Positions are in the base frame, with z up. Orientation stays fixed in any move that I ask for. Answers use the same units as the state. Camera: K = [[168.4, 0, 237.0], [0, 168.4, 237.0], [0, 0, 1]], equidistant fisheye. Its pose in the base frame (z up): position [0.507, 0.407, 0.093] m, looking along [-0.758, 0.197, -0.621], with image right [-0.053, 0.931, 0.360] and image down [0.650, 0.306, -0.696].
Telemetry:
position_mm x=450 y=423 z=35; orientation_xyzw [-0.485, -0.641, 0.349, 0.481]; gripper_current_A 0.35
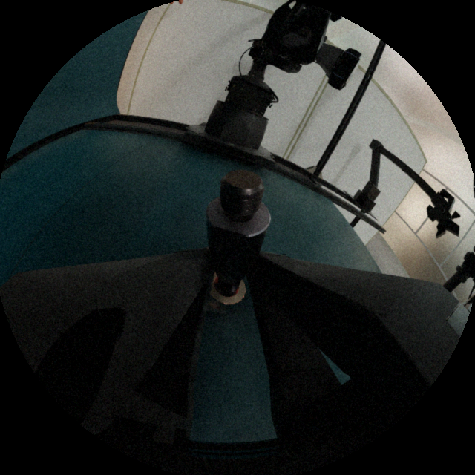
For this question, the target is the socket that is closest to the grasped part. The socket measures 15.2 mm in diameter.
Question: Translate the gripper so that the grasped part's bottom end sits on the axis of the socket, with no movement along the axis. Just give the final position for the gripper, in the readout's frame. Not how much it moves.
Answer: x=448 y=423 z=35

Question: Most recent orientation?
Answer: [-0.485, -0.641, 0.349, 0.481]

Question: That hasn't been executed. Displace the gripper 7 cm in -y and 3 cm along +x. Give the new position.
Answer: x=480 y=353 z=35
